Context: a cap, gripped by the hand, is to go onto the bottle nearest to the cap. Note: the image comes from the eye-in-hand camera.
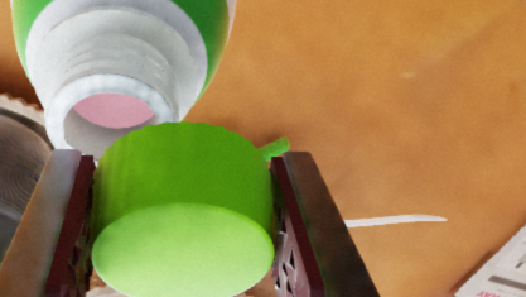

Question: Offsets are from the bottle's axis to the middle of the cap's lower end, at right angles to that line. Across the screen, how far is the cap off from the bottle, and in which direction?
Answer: 13.7 mm to the right
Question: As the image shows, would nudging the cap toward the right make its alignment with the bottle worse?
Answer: Yes
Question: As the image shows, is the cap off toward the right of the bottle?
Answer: Yes
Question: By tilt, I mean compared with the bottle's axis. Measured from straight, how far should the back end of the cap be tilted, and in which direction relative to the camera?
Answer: 6°, toward the camera
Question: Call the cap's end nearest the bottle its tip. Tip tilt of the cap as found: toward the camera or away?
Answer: As found, the tip is tilted 6° toward the camera.
